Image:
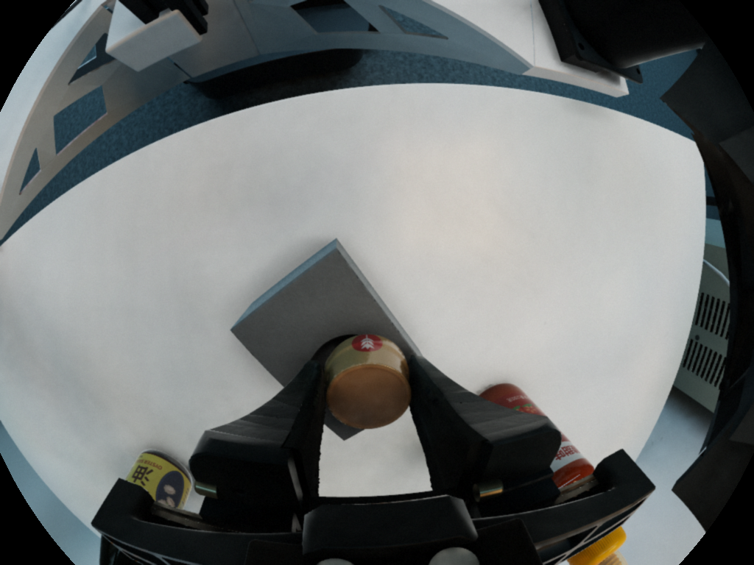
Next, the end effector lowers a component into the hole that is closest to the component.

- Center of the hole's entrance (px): (351, 374)
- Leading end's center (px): (366, 369)
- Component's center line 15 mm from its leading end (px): (368, 389)
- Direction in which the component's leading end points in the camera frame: [-0.08, -0.25, 0.96]
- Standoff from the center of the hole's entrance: 3.4 mm
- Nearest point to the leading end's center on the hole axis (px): (352, 378)
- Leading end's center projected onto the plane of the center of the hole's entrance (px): (365, 366)
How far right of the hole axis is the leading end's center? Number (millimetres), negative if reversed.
6.8
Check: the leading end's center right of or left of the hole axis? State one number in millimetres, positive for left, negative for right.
-6.8
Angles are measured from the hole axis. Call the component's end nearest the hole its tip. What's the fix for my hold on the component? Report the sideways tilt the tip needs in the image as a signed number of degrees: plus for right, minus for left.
-3°
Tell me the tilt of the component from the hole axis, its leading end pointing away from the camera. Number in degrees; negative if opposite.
1
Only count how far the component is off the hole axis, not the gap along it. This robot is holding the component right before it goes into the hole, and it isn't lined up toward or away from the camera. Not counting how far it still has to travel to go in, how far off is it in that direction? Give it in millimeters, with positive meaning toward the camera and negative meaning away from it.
+3.5 mm
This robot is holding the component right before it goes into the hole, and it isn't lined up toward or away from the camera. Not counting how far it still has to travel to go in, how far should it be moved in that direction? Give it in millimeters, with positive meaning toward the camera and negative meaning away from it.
-3.5 mm
